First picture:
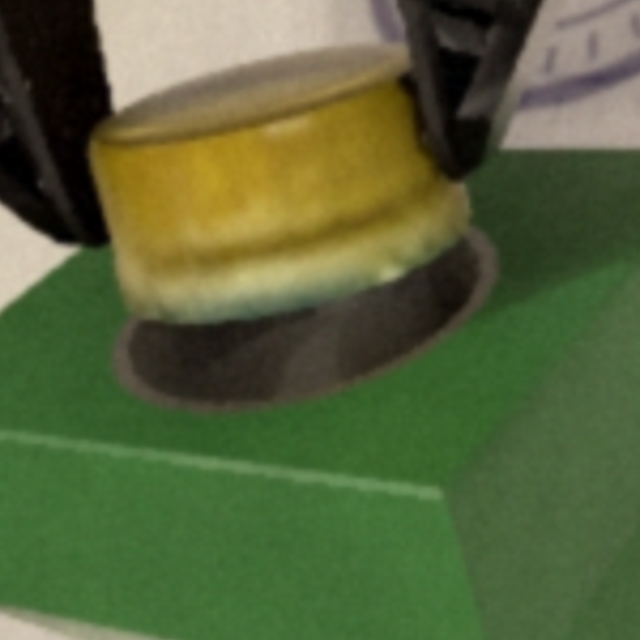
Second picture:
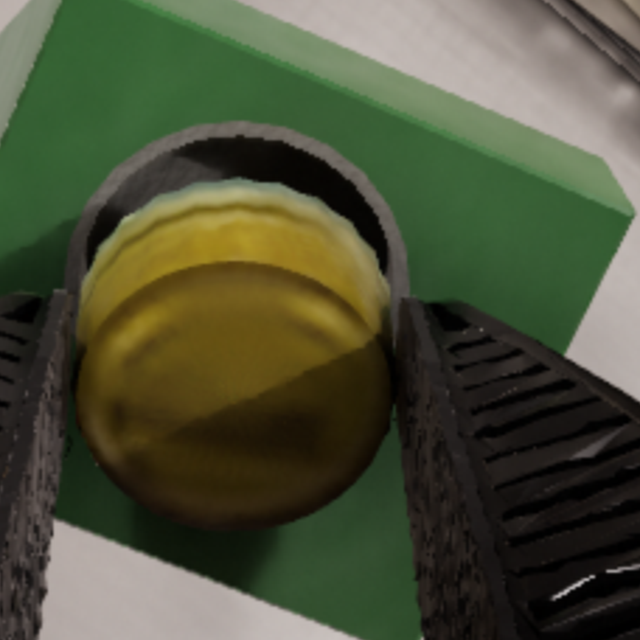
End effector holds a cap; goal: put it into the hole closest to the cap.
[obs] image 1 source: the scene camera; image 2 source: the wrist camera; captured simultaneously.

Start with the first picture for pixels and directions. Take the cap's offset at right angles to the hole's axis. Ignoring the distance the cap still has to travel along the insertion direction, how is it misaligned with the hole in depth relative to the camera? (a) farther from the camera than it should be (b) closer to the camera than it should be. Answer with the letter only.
a

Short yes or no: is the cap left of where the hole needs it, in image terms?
No

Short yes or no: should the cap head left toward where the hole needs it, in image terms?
Yes

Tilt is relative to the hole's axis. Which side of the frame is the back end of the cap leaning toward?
Right

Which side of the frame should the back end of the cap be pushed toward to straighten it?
Left

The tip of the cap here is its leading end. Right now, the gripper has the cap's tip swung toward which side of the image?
Left

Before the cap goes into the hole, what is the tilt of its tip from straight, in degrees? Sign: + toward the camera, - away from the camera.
+8.5°

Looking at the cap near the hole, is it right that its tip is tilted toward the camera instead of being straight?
Yes

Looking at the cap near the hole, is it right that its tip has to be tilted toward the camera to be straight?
No
